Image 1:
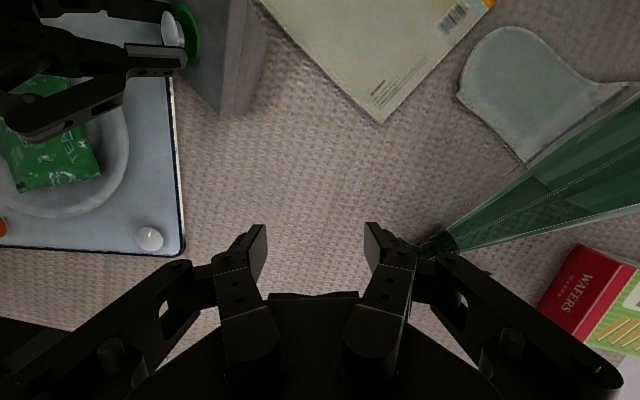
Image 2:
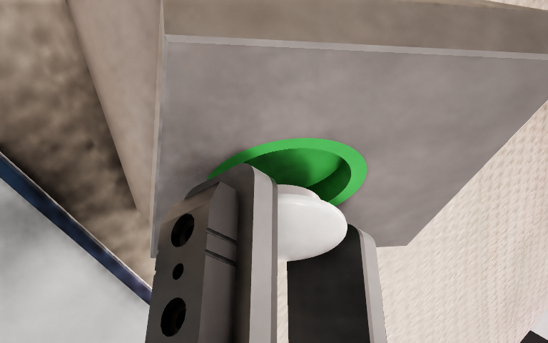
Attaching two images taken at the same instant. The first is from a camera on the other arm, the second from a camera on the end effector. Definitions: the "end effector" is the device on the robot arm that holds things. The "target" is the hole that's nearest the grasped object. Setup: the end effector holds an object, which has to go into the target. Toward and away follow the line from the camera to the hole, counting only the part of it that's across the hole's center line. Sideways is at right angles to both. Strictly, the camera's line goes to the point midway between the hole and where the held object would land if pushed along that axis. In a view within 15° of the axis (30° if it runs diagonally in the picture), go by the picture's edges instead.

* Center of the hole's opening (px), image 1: (186, 35)
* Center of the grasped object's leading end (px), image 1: (179, 36)
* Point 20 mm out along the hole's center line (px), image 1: (158, 33)
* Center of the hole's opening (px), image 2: (285, 185)
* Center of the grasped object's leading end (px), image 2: (280, 206)
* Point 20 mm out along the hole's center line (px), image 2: (300, 266)
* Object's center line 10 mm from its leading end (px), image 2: (281, 246)
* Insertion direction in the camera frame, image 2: [-0.14, -0.85, 0.51]
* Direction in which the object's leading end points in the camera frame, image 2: [-0.01, -0.84, 0.55]
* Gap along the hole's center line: 0.4 cm
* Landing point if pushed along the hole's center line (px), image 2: (277, 189)
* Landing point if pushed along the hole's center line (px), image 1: (185, 36)

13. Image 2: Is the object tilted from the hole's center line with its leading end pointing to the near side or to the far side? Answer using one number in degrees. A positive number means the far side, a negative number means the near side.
3

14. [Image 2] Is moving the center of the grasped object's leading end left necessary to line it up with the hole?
No

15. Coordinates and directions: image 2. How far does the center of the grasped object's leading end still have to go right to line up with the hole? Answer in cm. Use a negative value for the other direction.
0.2

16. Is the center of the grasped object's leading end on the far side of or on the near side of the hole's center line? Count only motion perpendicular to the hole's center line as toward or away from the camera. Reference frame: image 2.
Far side

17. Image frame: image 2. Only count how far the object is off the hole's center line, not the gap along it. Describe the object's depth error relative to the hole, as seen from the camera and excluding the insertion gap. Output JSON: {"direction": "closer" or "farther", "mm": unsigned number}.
{"direction": "farther", "mm": 1}

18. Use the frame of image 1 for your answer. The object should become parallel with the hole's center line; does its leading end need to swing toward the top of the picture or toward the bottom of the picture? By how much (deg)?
4 degrees up

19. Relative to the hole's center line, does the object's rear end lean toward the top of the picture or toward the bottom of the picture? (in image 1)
Up
